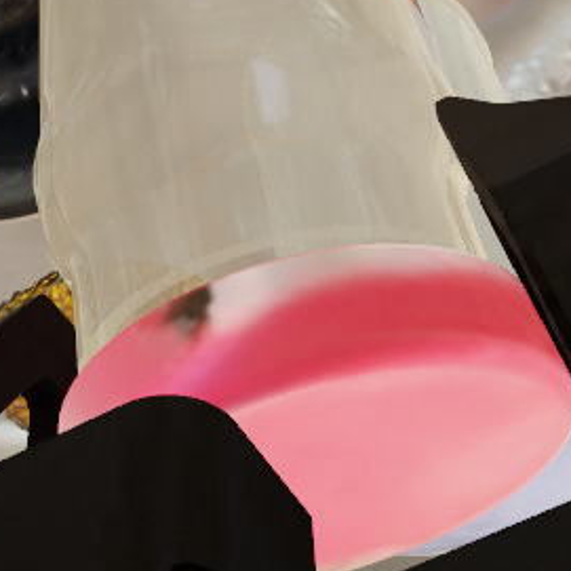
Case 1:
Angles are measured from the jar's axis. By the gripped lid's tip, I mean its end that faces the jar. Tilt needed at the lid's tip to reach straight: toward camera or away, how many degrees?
Toward, 3°
